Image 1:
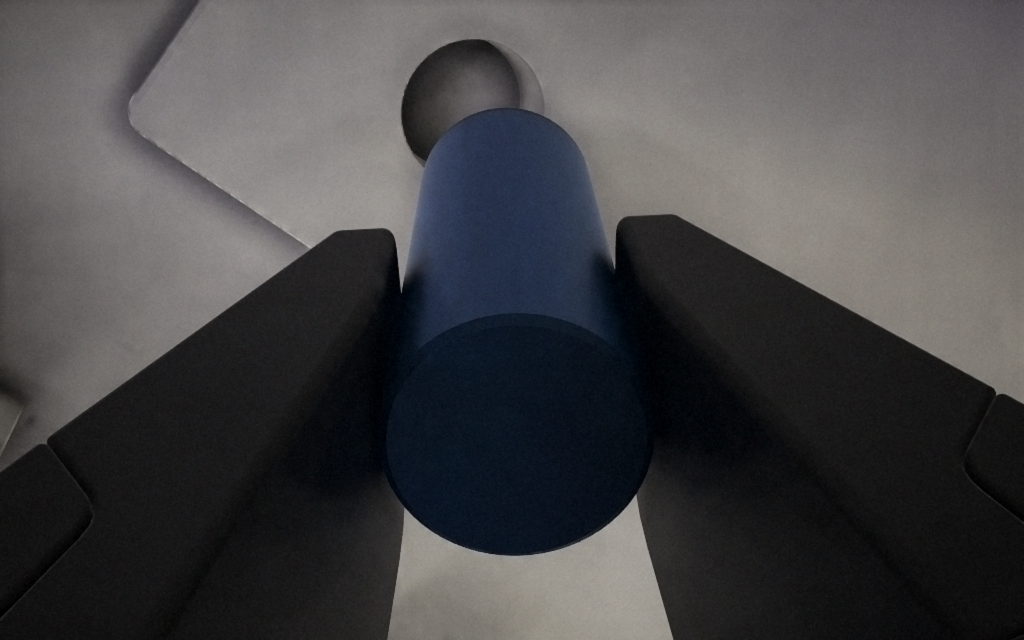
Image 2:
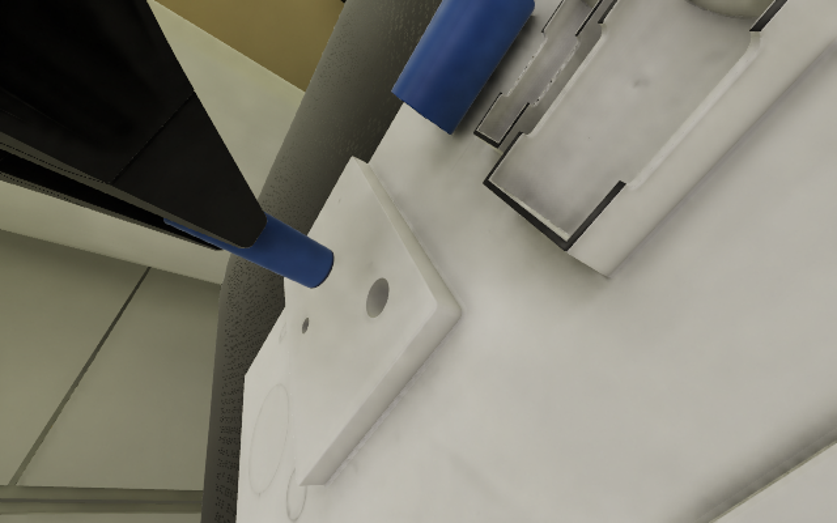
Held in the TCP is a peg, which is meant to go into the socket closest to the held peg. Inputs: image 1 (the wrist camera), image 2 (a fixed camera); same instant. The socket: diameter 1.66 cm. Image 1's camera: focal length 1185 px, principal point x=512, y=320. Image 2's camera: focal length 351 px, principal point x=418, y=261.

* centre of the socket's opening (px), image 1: x=474, y=113
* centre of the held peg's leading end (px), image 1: x=505, y=189
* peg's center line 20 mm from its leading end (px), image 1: x=509, y=265
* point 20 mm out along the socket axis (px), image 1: x=510, y=137
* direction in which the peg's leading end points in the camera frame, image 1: [-0.02, -0.40, 0.92]
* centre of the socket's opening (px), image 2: x=376, y=297
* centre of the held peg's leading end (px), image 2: x=320, y=268
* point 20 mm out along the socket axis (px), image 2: x=332, y=284
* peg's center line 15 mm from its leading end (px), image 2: x=285, y=250
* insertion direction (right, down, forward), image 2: [0.77, 0.31, 0.56]
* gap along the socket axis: 27.2 mm
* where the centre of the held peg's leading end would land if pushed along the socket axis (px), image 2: x=381, y=288
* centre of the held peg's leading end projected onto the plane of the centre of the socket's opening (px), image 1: x=457, y=147
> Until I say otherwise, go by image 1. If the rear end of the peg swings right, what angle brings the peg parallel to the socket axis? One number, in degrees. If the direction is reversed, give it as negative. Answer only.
11.0
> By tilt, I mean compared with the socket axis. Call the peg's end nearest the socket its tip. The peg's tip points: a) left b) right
b
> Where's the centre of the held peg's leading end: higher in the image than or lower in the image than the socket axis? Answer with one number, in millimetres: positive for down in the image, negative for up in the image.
3.9
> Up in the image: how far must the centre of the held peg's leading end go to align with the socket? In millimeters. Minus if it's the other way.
3.9
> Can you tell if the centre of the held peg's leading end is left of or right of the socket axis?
left
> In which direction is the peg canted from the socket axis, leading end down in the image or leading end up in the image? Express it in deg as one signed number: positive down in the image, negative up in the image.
-6.9
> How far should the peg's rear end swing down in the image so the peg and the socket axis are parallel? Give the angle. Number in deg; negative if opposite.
-6.9
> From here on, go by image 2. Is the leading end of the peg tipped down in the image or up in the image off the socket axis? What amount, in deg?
8.1° down
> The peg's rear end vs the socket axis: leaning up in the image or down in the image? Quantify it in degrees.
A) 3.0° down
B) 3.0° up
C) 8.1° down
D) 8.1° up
D
